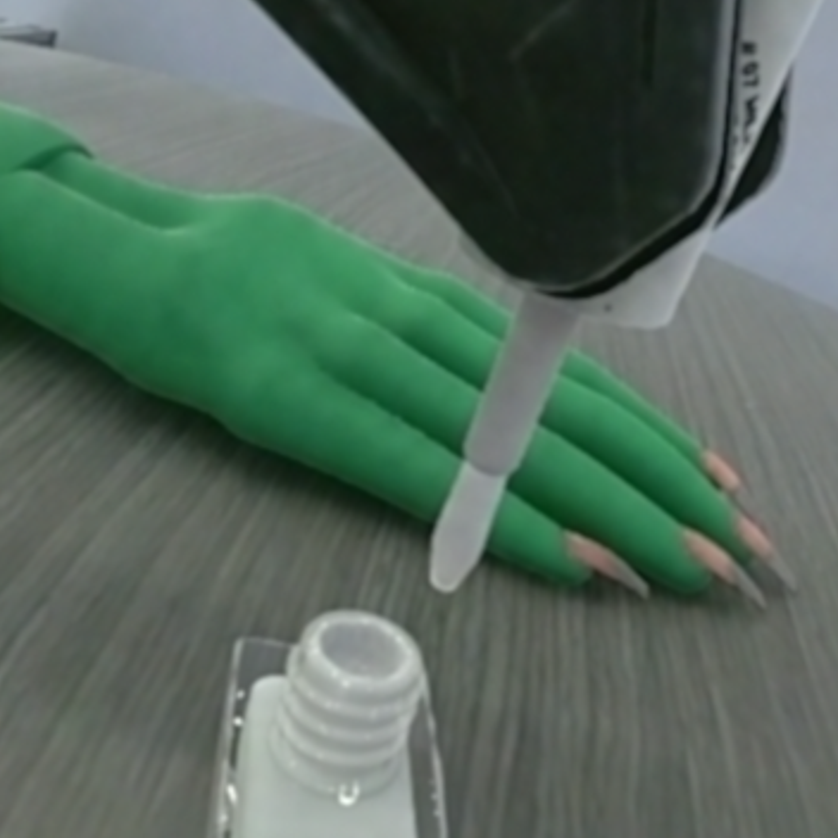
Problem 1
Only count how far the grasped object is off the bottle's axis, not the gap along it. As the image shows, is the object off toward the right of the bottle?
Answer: Yes

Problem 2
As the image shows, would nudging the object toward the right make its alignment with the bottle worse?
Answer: Yes

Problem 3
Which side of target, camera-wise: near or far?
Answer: Far.
